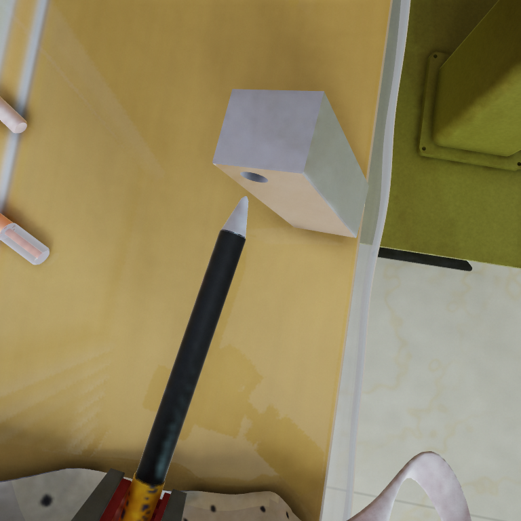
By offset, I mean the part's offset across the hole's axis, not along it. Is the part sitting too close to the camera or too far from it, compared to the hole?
Too close
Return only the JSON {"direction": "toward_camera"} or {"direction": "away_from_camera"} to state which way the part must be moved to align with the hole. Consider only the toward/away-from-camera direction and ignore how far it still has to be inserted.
{"direction": "away_from_camera"}
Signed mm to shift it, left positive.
-1 mm
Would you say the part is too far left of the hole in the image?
Yes
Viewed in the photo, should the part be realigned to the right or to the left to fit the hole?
Right
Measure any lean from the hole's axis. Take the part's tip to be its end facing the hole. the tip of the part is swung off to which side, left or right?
right
